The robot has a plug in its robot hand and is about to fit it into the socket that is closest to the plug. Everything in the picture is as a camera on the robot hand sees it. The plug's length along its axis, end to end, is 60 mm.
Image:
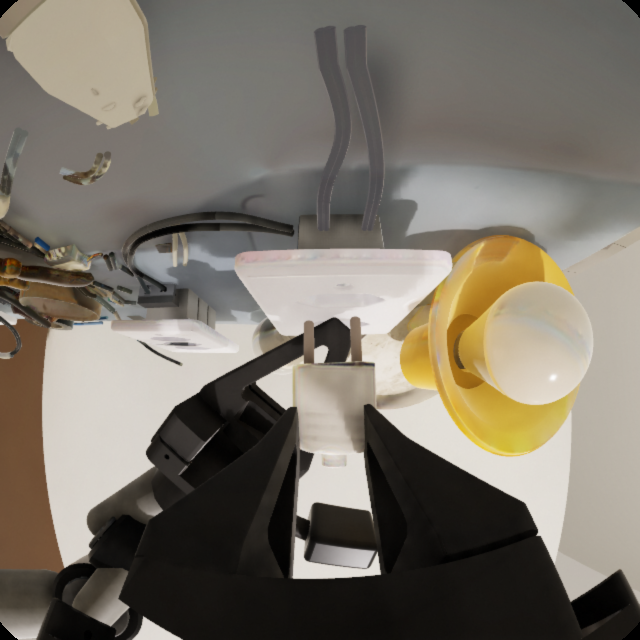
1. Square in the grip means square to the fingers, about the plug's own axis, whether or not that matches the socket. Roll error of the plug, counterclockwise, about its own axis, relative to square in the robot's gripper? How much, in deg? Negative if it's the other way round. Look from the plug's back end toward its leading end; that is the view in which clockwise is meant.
16
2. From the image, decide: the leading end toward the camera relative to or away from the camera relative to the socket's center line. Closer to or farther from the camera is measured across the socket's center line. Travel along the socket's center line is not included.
Toward
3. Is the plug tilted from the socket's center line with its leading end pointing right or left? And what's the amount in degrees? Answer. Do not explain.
0°
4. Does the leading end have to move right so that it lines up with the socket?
Yes
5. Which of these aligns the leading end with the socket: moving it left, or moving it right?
Right
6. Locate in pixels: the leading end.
(331, 318)
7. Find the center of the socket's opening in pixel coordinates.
(341, 301)
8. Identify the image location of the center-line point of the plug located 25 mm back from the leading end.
(332, 379)
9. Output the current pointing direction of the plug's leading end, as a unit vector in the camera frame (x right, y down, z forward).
[-0.01, -0.97, 0.24]
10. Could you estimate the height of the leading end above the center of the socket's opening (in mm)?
8
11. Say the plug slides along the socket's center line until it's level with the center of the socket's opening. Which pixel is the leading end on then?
(331, 299)
